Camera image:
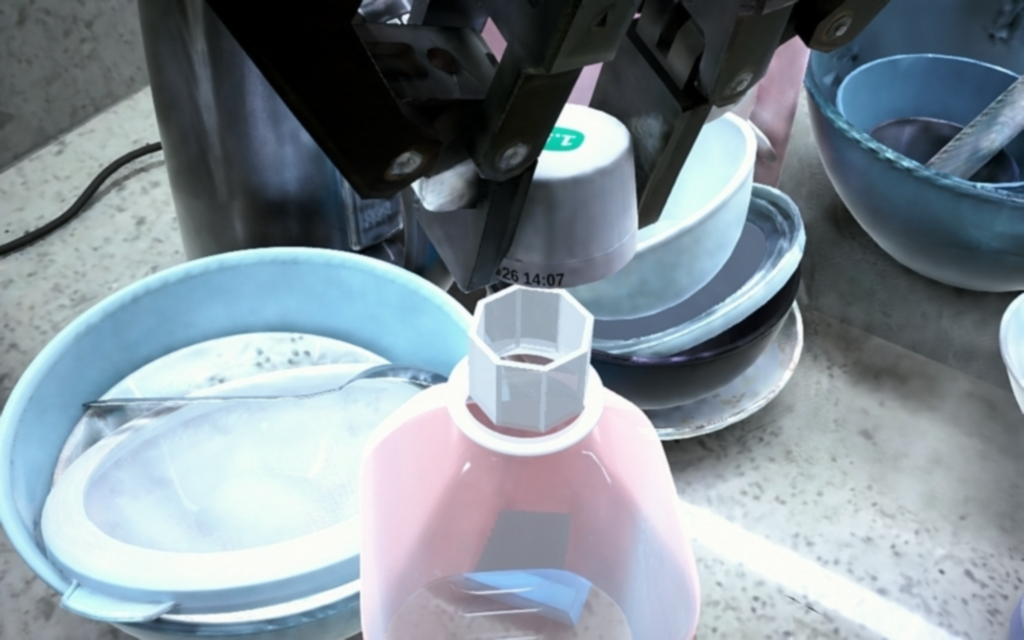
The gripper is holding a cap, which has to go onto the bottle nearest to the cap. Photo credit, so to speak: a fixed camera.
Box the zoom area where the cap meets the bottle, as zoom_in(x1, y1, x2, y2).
zoom_in(340, 80, 760, 500)
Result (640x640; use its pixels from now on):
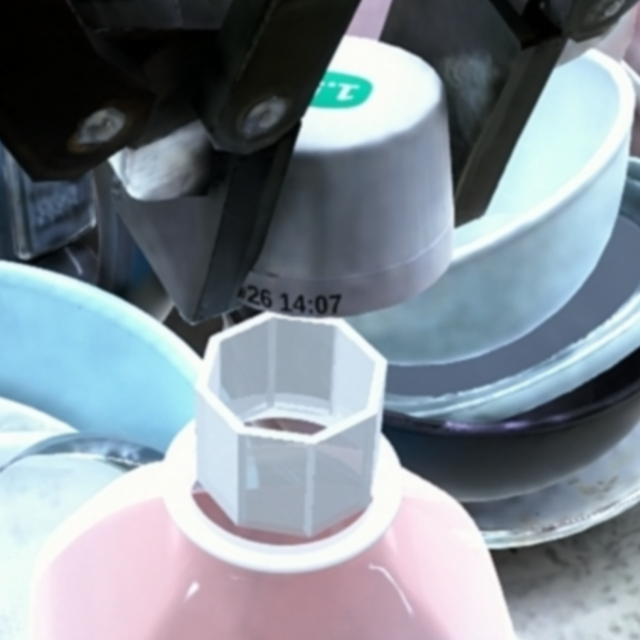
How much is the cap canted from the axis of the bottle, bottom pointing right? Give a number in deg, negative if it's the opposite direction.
5
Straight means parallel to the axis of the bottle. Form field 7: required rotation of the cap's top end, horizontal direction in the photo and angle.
Right, 5°
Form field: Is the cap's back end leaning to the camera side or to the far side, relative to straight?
The back end leans 7° to the far side.
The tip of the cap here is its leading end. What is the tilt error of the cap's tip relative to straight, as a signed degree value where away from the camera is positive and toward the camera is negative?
-7°
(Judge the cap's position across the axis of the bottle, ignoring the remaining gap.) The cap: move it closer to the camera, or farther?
Closer
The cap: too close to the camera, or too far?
Too far
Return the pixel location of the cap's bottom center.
(325, 247)
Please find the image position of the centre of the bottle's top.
(291, 373)
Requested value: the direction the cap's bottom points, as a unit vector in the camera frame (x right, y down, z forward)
[0.06, 0.80, 0.60]
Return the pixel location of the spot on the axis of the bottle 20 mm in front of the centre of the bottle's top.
(296, 256)
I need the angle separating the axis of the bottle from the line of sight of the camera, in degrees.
46°
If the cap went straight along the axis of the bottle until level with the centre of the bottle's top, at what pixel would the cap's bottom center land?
(319, 363)
